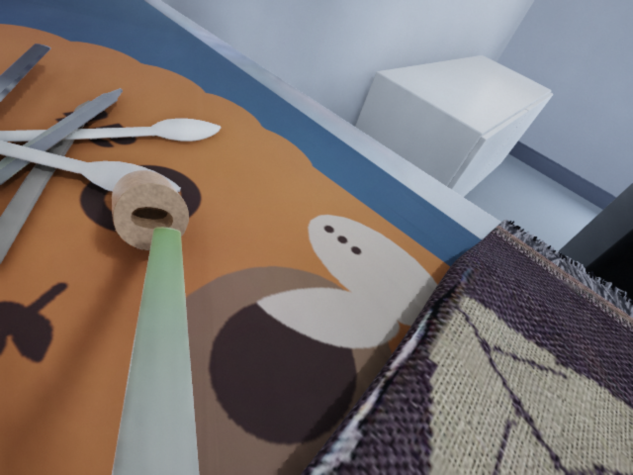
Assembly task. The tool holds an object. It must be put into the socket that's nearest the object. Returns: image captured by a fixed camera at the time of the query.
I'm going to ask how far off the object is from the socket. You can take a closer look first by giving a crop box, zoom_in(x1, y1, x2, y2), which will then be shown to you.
zoom_in(110, 190, 210, 290)
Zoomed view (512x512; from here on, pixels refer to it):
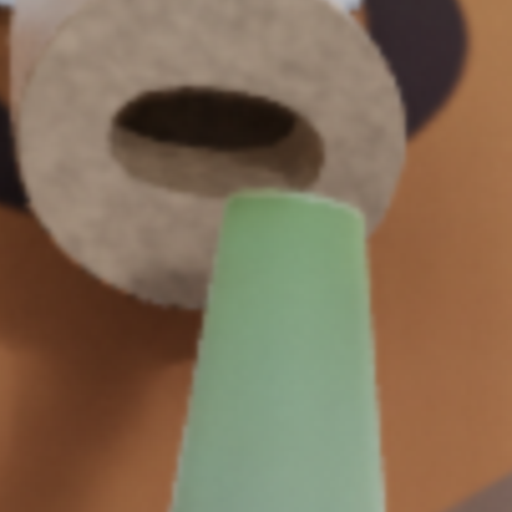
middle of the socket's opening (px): (219, 143)
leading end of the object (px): (295, 209)
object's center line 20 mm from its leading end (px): (294, 307)
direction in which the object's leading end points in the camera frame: [-0.37, -0.29, 0.88]
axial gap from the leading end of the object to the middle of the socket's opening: 17.5 mm
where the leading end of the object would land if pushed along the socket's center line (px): (262, 140)
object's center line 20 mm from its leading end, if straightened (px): (344, 311)
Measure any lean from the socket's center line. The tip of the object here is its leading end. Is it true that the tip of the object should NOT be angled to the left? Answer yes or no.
no
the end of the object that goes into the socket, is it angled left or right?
right
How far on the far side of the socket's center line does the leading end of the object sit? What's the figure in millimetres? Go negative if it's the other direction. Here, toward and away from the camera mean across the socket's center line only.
0.8
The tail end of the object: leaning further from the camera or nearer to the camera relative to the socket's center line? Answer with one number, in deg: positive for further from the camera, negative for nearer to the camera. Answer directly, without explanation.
-3.6
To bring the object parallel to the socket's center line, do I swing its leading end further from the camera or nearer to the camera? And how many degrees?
3.6° nearer
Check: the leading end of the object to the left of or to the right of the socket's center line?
right
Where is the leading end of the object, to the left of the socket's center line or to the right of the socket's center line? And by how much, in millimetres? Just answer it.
2.8 mm right
